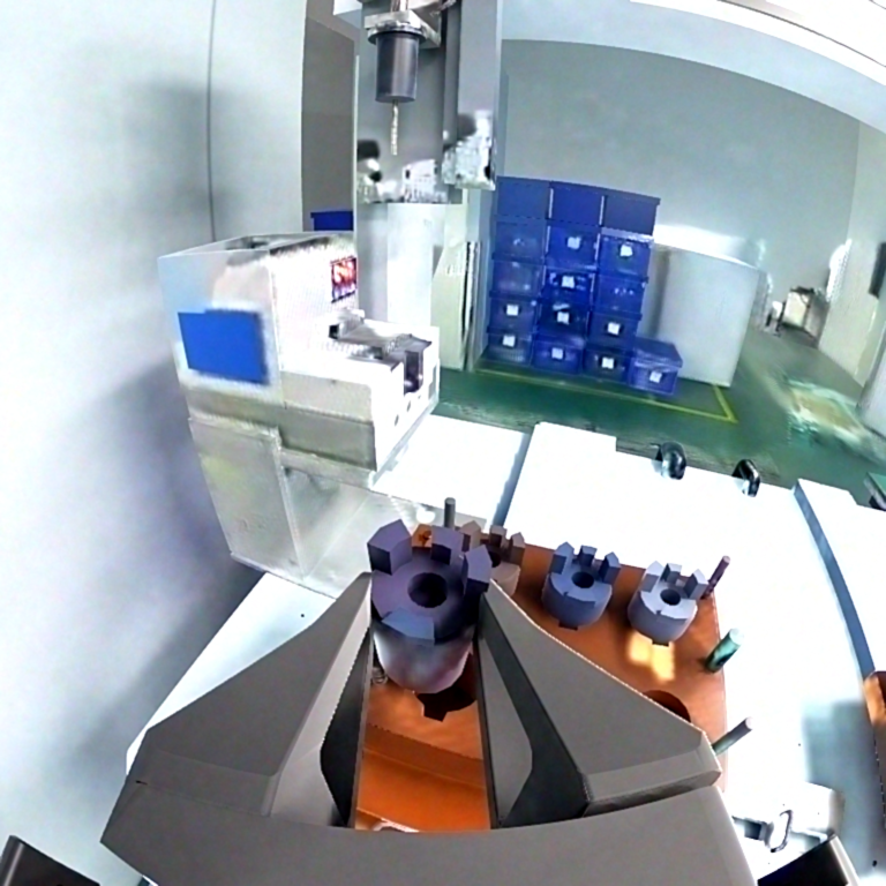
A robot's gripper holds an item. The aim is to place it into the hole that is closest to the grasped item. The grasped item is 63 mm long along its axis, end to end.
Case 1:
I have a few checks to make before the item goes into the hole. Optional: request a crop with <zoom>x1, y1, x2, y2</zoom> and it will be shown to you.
<zoom>170, 410, 570, 810</zoom>
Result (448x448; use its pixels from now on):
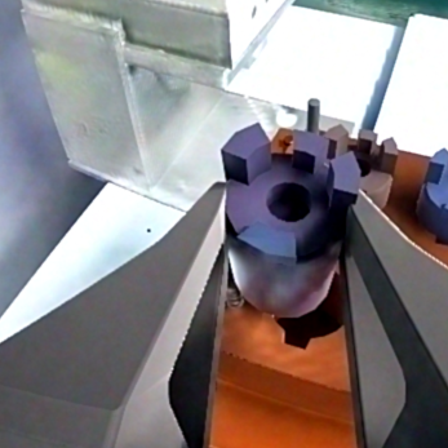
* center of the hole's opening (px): [309, 305]
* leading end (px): [283, 274]
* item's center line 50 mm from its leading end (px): [285, 203]
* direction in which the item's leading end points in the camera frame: [-0.05, 0.72, 0.69]
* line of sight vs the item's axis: 19°
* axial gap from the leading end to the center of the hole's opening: 20.9 mm
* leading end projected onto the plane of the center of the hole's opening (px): [283, 304]
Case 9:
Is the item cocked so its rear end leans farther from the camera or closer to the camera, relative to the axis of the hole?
closer
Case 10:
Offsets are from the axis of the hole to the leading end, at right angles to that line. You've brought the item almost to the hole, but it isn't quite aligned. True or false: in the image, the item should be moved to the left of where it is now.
False
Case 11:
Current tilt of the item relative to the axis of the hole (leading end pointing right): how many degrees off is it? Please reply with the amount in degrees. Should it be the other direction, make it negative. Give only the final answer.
-1
